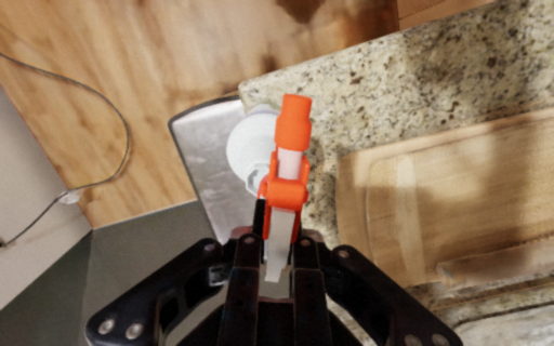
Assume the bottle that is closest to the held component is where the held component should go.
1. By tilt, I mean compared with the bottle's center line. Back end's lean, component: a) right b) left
b

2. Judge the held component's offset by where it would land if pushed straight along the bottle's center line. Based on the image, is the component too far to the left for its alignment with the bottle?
No

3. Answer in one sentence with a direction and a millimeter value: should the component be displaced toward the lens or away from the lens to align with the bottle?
It should be displaced 2.9 mm toward the lens.

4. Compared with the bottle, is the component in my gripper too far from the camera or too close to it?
It's too far from the camera.
